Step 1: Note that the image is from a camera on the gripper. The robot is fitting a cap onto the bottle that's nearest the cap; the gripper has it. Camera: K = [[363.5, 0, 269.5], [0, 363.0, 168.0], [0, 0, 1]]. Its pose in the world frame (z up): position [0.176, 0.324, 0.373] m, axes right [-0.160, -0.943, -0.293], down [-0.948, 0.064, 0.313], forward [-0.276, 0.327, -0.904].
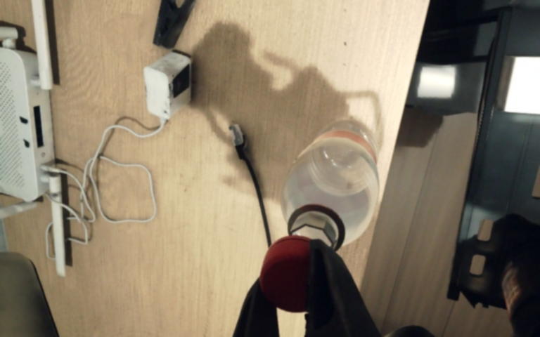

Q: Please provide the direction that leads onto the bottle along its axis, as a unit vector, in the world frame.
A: [0.00, 0.00, -1.00]
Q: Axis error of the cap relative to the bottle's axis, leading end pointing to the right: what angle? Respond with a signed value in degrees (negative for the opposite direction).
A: -5.8
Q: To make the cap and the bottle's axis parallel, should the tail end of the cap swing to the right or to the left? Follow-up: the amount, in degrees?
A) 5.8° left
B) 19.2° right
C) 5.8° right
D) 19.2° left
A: A
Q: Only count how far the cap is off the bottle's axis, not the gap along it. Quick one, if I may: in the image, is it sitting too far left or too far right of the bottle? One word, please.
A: left
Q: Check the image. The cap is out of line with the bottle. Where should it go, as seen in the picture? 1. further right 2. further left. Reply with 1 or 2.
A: 1
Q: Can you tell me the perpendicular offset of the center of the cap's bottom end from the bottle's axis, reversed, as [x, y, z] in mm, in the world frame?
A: [-4.1, -0.6, 0.0]
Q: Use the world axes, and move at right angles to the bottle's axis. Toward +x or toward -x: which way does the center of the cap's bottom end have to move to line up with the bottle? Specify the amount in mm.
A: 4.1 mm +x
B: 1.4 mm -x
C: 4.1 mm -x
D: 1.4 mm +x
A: C
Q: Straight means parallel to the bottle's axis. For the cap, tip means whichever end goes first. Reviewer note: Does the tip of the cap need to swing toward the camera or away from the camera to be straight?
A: The tip needs to swing 3.1° toward the camera.
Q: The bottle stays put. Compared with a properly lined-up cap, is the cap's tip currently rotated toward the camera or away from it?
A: The tip is rotated 3.1° away from the camera.
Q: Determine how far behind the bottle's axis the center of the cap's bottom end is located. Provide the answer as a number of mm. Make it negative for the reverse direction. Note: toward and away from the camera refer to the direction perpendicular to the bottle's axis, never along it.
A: -3.4
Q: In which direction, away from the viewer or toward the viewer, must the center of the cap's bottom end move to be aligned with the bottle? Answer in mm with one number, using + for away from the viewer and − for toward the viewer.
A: 3.4
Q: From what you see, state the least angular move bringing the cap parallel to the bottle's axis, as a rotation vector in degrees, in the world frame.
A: [-7, 0, 0]
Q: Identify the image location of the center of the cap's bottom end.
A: [297, 264]
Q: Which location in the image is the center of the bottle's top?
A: [310, 245]
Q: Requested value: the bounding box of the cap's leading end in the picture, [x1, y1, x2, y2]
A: [265, 234, 330, 292]
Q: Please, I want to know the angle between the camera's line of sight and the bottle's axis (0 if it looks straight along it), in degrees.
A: 32.2°
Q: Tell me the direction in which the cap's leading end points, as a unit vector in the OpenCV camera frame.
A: [0.18, -0.30, 0.94]
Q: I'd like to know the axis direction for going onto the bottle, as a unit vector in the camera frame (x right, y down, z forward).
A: [0.29, -0.31, 0.90]
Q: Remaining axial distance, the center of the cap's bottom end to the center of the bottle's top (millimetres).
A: 25.1 mm
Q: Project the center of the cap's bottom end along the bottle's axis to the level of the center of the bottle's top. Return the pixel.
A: [308, 238]
